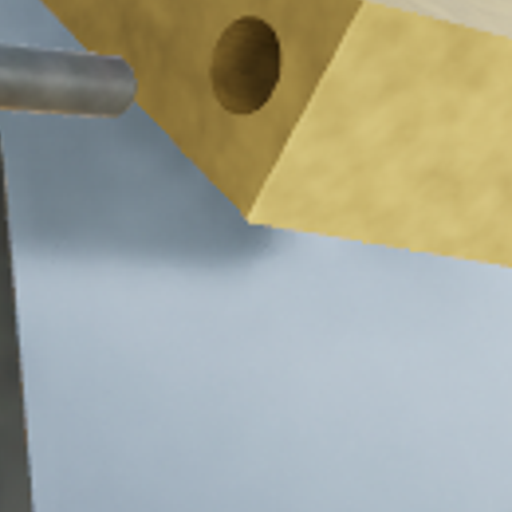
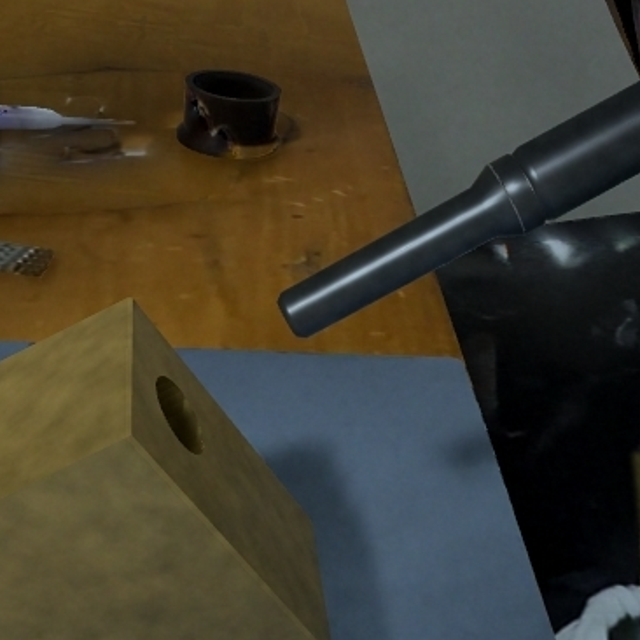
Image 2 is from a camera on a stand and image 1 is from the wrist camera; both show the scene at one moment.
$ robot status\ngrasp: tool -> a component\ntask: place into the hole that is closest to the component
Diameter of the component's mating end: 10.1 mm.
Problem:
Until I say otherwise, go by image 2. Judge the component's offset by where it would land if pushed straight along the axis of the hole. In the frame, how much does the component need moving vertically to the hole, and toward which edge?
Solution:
5 mm, toward the bottom edge
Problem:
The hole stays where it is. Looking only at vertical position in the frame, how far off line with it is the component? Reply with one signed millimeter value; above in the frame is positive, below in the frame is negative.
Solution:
+5 mm
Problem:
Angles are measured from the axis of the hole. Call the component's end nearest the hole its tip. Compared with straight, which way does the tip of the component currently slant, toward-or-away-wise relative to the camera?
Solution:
Toward the camera
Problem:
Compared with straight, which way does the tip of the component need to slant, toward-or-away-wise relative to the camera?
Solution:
Away from the camera
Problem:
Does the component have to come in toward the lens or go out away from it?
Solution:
in
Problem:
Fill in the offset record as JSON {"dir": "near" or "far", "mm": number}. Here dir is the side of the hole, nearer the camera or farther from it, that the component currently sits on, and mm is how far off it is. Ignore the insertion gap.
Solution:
{"dir": "far", "mm": 2}
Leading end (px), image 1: (121, 87)
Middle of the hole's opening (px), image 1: (245, 65)
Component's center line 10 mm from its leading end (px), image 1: (41, 80)
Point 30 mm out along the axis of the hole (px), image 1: (29, 16)
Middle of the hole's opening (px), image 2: (180, 415)
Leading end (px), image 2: (287, 319)
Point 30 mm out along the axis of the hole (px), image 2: (394, 310)
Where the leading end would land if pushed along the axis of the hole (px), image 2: (166, 378)
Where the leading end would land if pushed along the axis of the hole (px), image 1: (242, 112)
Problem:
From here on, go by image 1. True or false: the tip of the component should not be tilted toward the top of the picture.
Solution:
True
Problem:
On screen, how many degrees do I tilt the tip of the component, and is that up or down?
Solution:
5°, down
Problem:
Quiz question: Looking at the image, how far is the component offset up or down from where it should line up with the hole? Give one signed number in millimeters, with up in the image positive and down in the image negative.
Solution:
-5 mm
